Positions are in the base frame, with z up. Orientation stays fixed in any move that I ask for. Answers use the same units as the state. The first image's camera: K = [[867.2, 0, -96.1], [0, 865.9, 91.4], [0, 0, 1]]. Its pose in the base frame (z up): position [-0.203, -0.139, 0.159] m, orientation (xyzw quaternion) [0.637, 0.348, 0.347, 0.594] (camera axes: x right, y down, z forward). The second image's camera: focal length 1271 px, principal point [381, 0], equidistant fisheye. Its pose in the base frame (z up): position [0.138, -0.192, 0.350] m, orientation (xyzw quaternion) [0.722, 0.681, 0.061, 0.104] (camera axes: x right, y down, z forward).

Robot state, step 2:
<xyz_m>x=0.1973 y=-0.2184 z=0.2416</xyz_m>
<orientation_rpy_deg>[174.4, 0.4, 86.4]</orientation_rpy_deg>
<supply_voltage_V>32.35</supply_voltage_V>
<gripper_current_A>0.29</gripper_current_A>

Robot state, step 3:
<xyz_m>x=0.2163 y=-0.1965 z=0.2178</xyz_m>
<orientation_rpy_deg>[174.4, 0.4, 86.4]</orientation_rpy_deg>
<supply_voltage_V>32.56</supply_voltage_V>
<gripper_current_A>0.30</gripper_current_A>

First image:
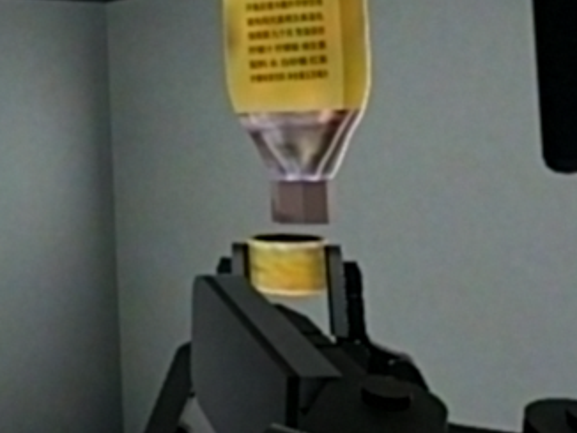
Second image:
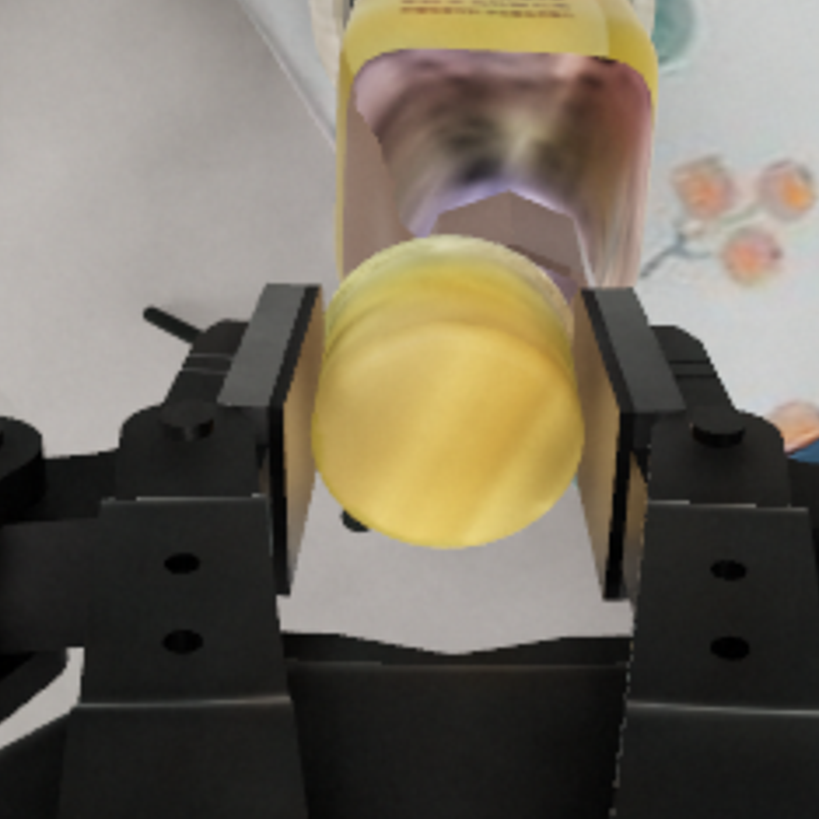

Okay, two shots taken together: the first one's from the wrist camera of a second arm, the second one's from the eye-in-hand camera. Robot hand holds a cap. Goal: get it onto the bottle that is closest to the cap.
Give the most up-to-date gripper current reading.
0.30 A
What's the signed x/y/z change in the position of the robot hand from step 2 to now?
x=0.0190 y=0.0219 z=-0.0238
